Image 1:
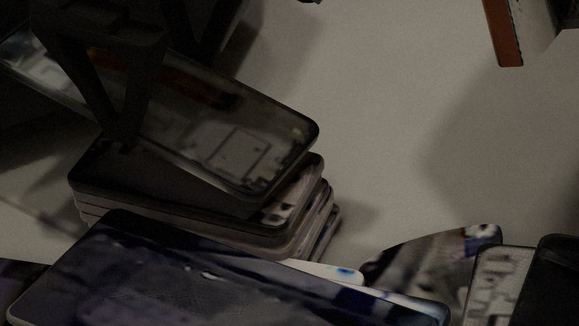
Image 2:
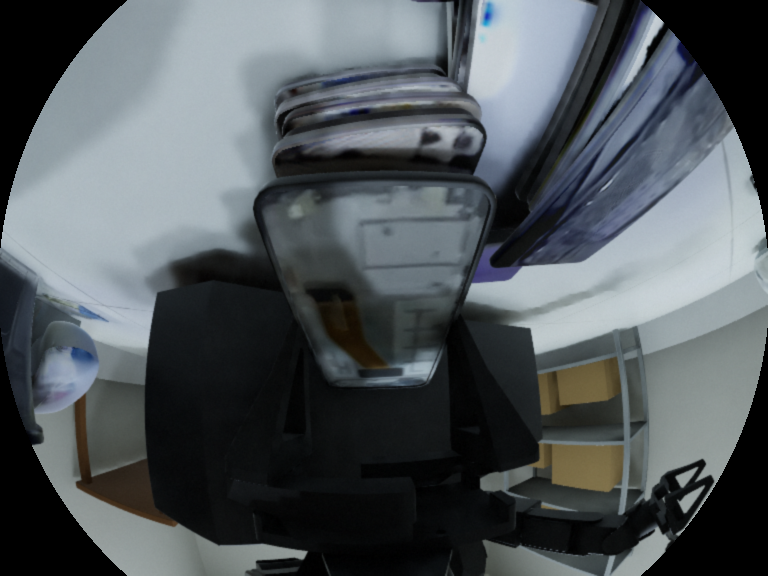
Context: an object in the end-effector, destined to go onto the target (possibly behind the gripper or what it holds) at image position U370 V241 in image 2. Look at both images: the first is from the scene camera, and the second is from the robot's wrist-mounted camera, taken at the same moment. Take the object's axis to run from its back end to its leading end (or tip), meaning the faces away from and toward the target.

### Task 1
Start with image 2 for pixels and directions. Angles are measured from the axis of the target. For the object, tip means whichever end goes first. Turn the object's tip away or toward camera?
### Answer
toward
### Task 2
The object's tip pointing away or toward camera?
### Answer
away
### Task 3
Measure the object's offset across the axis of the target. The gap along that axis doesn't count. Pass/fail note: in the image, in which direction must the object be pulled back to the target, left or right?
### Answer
Left
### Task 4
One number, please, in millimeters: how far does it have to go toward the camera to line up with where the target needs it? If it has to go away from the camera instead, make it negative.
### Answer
+21.0 mm
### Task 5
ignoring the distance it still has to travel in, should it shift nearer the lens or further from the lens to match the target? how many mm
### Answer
nearer the lens, 21.0 mm
